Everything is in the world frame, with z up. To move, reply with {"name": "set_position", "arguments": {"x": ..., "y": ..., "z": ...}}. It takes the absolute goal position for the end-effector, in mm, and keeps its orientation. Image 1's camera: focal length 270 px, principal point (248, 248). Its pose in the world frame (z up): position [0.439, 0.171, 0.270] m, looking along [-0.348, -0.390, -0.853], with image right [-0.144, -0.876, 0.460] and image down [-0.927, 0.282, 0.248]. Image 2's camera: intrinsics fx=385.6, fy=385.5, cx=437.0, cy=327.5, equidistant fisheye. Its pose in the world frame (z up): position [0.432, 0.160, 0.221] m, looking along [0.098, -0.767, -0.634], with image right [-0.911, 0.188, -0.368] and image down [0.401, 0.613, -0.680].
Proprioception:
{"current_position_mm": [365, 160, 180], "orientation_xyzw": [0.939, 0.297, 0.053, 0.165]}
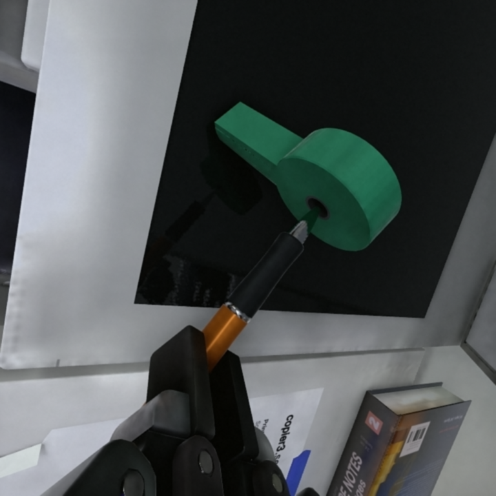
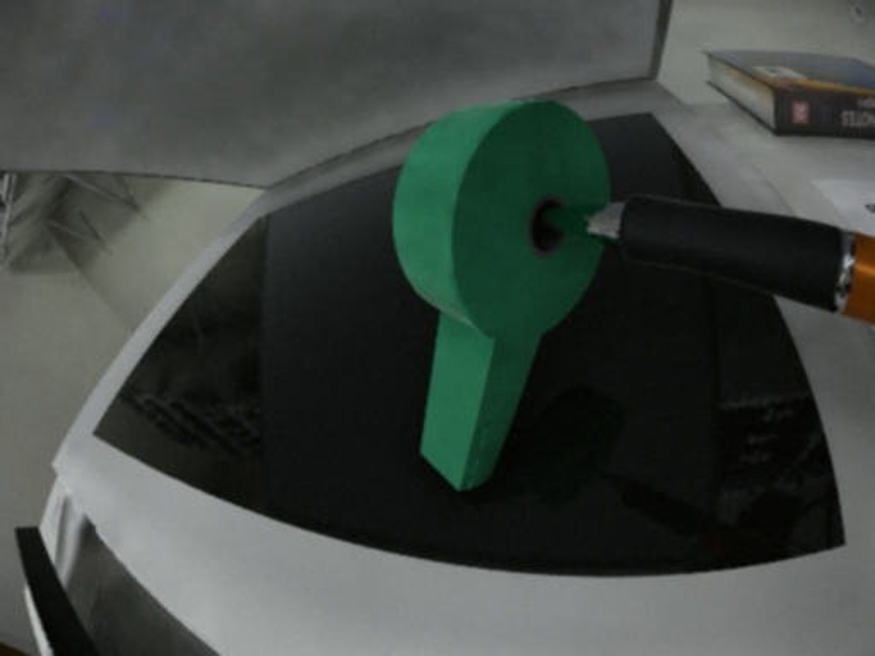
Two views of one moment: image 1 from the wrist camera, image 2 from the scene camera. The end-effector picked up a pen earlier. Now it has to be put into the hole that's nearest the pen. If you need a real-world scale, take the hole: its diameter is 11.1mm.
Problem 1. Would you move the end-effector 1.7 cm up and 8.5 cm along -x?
{"name": "set_position", "arguments": {"x": 280, "y": 160, "z": 197}}
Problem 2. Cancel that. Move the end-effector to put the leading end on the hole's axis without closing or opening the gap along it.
{"name": "set_position", "arguments": {"x": 363, "y": 159, "z": 176}}
